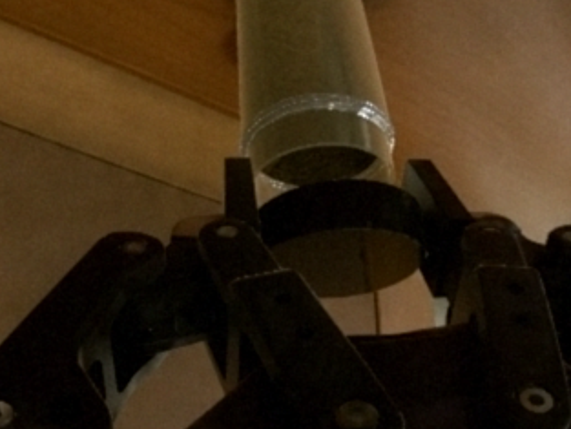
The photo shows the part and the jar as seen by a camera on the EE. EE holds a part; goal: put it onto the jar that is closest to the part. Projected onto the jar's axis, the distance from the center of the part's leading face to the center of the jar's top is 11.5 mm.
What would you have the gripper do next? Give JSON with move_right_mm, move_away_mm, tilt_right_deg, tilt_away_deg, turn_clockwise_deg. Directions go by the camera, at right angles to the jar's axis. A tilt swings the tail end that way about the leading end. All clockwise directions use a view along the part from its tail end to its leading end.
{"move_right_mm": -2.5, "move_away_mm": -0.2, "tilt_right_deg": 1, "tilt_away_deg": -2, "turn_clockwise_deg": 0}
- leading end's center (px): [335, 224]
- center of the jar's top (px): [322, 187]
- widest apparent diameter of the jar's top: 149 px
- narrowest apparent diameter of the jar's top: 81 px
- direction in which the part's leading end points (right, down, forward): [0.02, -0.81, 0.58]
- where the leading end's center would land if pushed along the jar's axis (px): [331, 187]
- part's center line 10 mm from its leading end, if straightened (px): [339, 258]
